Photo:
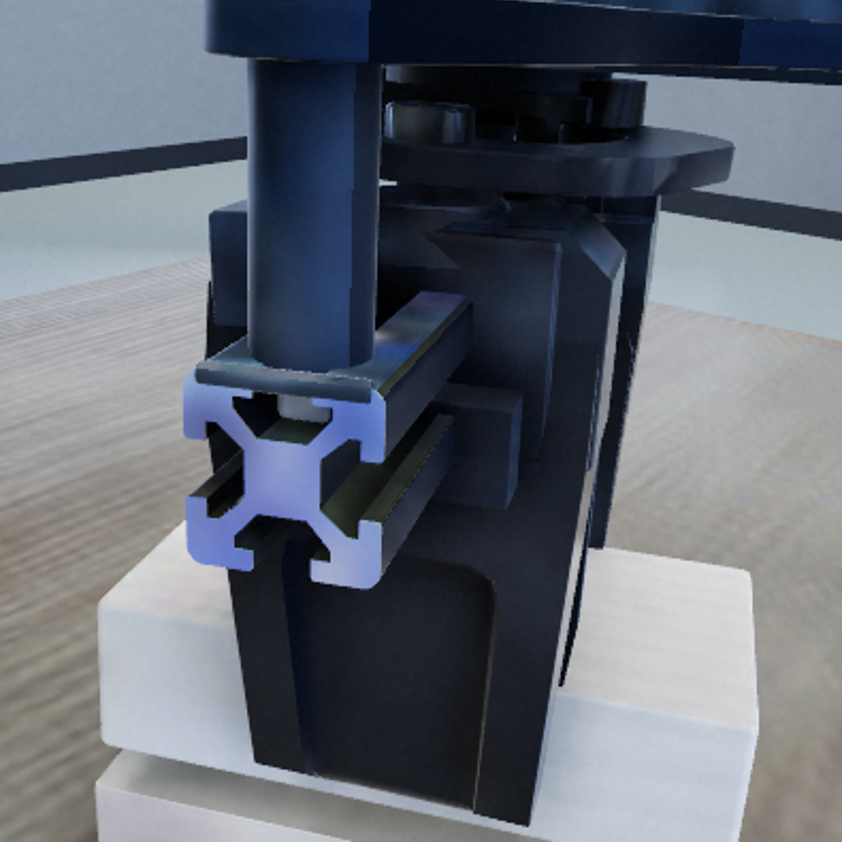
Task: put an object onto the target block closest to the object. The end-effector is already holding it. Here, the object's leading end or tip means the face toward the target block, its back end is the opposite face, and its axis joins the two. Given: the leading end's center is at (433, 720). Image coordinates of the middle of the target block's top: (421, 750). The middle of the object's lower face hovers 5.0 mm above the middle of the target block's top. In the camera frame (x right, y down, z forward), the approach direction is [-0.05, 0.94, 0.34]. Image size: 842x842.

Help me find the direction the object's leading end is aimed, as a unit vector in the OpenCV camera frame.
[-0.07, 0.95, 0.32]
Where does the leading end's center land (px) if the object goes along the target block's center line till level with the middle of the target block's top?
(431, 760)
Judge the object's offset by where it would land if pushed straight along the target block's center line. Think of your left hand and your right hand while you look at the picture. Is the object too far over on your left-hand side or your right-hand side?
It's too far over on the right-hand side.
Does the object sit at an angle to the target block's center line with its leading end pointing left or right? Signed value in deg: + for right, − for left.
-0.9
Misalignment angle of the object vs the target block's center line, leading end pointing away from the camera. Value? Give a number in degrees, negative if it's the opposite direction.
-1.1
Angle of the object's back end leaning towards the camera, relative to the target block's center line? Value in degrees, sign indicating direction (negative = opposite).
-1.1
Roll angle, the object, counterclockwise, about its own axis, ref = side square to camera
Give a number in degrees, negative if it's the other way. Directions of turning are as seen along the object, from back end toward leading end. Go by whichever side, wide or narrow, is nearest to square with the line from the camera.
-11.0
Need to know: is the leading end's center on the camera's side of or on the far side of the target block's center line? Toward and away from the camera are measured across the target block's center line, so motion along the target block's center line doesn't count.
camera's side
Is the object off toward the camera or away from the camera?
toward the camera
